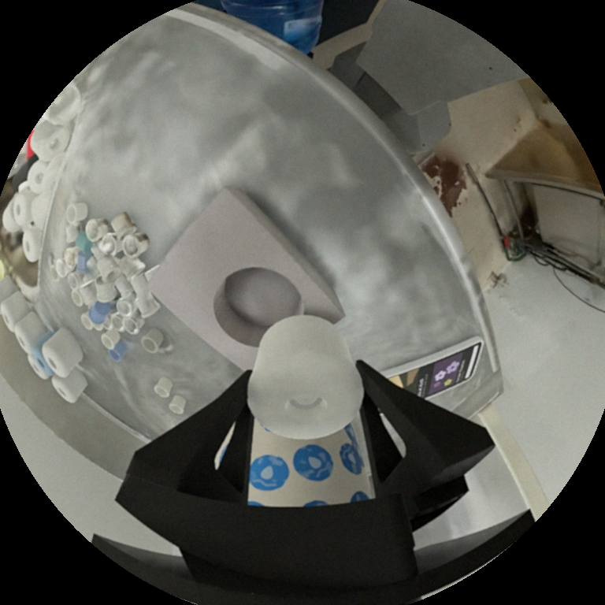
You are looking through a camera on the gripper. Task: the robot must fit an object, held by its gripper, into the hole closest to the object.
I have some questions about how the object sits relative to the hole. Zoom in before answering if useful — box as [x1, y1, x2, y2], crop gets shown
[190, 210, 440, 460]
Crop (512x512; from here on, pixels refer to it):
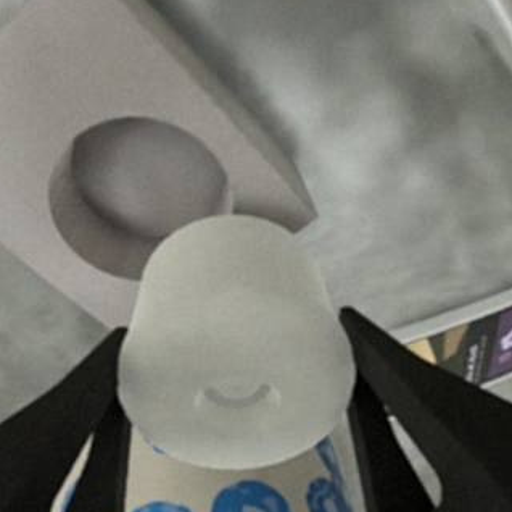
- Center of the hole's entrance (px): (138, 207)
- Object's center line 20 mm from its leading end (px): (233, 337)
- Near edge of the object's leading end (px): (241, 214)
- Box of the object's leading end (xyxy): [141, 214, 321, 367]
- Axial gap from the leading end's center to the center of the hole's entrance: 15 mm
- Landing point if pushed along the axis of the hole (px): (229, 270)
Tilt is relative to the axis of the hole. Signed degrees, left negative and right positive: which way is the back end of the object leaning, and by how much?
-2°
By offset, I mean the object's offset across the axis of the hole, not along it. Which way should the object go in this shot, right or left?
It should go left.
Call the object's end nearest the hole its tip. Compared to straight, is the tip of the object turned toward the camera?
No
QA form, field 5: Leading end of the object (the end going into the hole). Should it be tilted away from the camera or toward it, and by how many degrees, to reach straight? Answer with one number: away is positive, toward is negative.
-8°
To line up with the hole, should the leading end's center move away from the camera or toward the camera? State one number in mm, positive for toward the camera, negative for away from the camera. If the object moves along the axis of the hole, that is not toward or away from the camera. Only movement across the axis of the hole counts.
+22
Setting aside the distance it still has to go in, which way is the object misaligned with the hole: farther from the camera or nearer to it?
Farther
